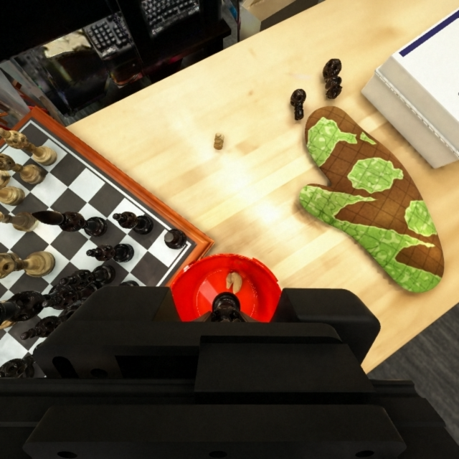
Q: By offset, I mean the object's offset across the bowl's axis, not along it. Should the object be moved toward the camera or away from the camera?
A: away from the camera
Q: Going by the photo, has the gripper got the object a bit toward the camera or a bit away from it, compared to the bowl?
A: A bit toward the camera, 12.6 mm.
